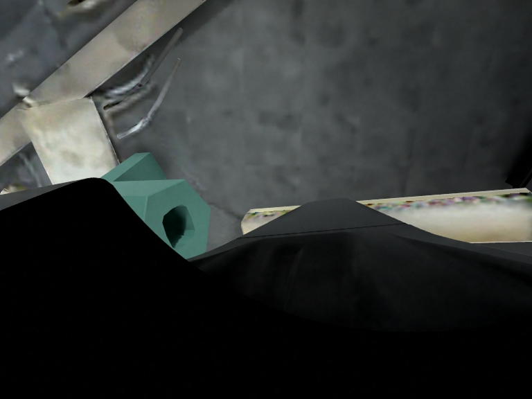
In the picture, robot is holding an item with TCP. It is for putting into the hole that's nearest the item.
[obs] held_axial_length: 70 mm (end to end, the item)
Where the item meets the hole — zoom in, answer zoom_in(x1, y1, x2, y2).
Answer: zoom_in(130, 170, 290, 330)
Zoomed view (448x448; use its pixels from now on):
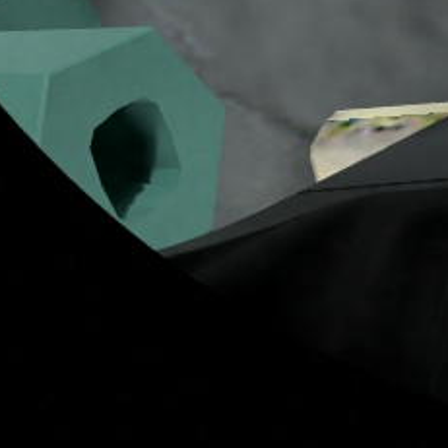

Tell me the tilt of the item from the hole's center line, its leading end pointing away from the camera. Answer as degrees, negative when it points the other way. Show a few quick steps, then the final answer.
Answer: Leading end at (328, 165)
10 mm back along its center line: (413, 161)
If it were straight, that would be at (406, 171)
The difference has a component of 8.2 px farther from the camera
At about 5.15 px/mm, that's 8.2 / 5.15 = 1.6 mm
Its tail end leans asin(1.6 / 10) = 9° that way, so its leading end points closer to the camera
=> -9

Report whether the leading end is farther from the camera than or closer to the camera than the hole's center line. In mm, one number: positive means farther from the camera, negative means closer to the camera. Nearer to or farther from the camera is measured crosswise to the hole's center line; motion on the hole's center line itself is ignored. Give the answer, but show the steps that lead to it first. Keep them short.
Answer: Leading end at (328, 165), hole at (138, 159)
Gap along the axis ≈ 21.3 mm
Pushed straight in, it lands at (188, 154)
Its miss has a component of 49.0 px farther from the camera
Scale that way ≈ 6.37 px/mm
Offset = 49.0 / 6.37 = 7.7 mm
=> 7.7

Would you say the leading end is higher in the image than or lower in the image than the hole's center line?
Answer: higher

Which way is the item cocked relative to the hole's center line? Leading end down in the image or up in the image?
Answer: down
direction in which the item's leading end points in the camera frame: [-0.91, 0.08, 0.41]
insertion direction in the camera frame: [-0.83, -0.01, 0.56]
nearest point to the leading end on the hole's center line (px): (281, 171)
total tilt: 11°
